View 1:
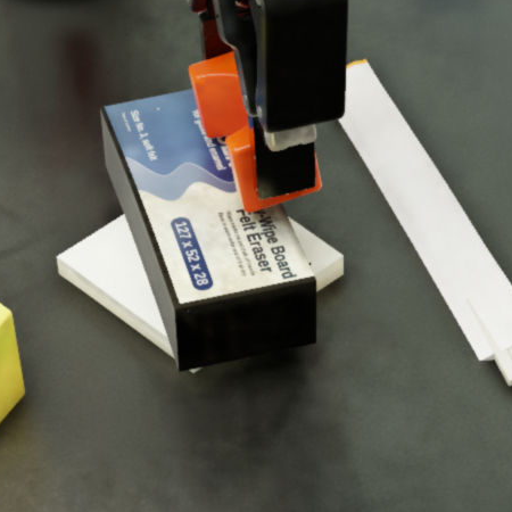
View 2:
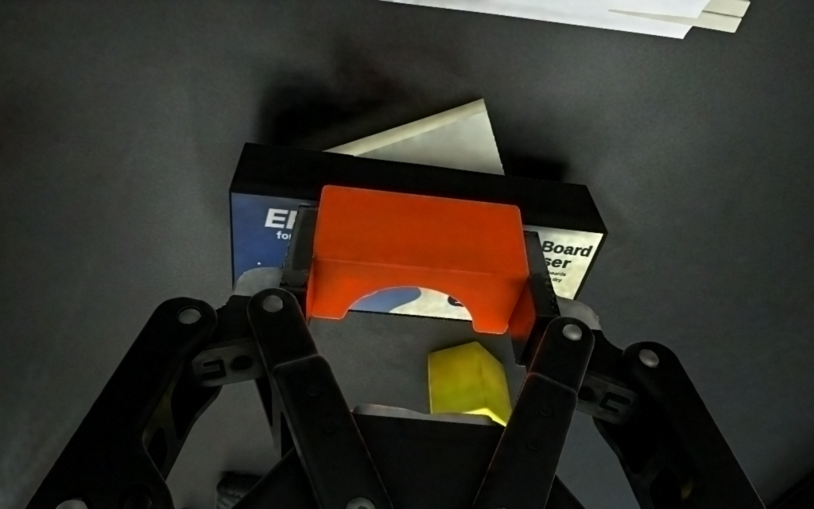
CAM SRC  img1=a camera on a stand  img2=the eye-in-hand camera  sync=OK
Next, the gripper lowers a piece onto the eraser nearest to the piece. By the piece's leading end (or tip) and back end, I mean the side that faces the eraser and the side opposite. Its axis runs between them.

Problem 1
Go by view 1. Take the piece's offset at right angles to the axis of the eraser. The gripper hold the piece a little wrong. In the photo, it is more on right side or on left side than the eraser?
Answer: Right side
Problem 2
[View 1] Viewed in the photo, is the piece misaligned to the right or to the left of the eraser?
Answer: Right
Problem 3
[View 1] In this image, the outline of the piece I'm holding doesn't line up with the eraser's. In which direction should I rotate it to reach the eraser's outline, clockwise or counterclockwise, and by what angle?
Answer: Clockwise, 1.7°.
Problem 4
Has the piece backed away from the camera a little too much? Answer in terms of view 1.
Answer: Yes
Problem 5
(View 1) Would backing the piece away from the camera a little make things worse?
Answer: Yes
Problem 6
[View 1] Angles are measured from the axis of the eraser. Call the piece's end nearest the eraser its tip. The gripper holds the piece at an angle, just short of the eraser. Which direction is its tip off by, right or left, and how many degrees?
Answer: Right, 7.6 degrees
